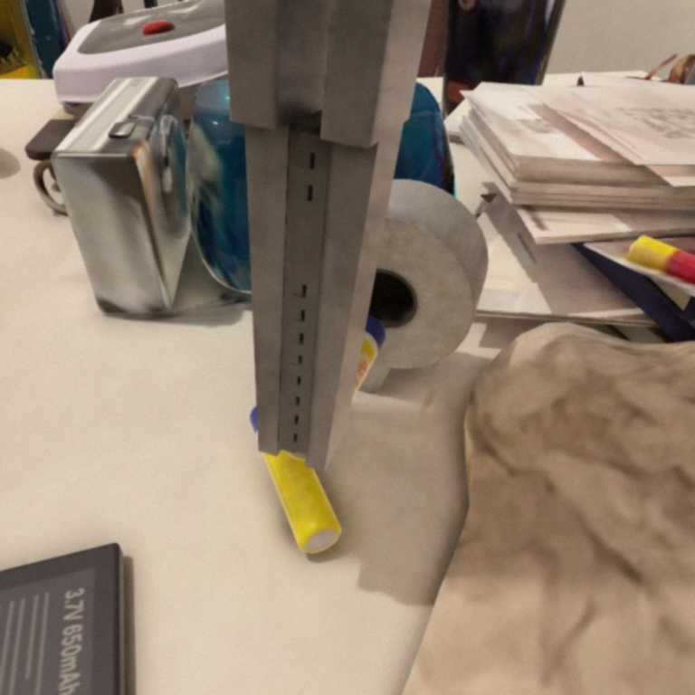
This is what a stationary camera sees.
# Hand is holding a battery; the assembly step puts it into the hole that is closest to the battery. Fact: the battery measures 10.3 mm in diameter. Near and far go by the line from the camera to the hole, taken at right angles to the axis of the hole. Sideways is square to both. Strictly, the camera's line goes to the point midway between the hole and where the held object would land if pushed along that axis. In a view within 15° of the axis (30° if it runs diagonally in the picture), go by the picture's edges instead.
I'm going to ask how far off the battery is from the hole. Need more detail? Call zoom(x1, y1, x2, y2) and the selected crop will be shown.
zoom(330, 230, 470, 370)
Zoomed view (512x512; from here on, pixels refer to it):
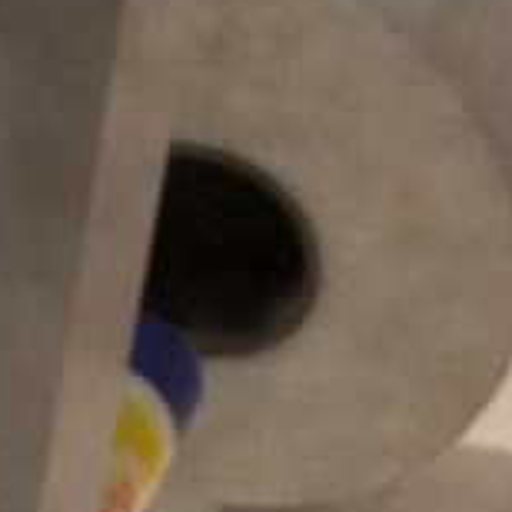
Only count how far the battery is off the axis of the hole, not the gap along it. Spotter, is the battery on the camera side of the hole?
No
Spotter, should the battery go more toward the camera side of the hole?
Yes
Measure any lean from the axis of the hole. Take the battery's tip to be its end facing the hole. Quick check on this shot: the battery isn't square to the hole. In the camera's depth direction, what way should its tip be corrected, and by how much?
Toward the camera, 4°
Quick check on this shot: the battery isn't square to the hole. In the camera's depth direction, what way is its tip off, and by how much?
Away from the camera, 4°
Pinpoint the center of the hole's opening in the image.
(196, 254)
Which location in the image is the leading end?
(141, 358)
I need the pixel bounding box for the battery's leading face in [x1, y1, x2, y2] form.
[78, 299, 206, 414]
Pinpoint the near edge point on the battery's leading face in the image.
(168, 309)
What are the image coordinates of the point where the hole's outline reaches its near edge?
(241, 172)
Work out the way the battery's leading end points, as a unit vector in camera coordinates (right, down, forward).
[0.34, -0.53, 0.78]
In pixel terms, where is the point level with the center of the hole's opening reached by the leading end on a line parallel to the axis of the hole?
(187, 274)
